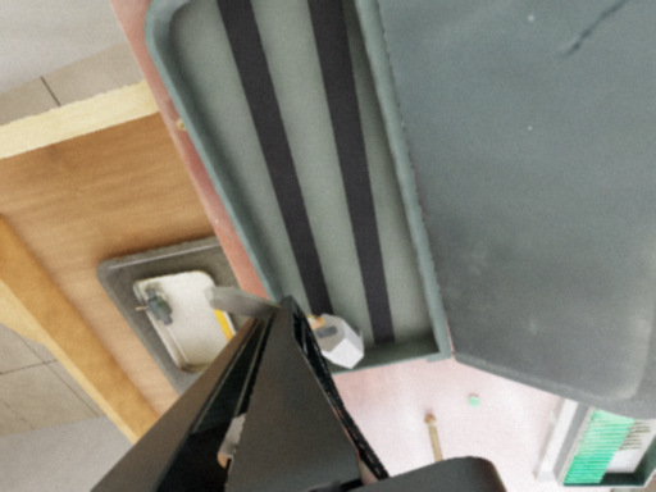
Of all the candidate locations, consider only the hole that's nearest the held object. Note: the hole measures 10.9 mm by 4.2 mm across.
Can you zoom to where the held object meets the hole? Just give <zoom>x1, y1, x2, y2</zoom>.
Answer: <zoom>260, 260, 390, 390</zoom>
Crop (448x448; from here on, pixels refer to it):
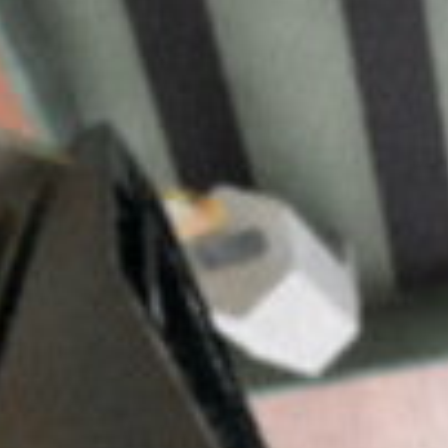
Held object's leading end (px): (192, 224)
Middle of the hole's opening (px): (230, 250)
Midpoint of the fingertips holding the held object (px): (84, 205)
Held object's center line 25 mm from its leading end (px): (130, 206)
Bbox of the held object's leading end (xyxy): [159, 202, 225, 245]
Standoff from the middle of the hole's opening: 1 mm
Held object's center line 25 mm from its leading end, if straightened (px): (119, 161)

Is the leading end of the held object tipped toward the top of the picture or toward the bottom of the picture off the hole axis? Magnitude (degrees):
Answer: Up, 12.7°

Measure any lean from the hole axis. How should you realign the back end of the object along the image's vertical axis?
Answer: Tilt it up

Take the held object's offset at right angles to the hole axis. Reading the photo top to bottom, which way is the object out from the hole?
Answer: Toward the top

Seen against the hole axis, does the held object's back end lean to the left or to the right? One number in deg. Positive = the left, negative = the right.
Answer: -3.3

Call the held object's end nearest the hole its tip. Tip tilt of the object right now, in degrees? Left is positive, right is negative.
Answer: +3.3°
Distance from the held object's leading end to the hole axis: 6 mm
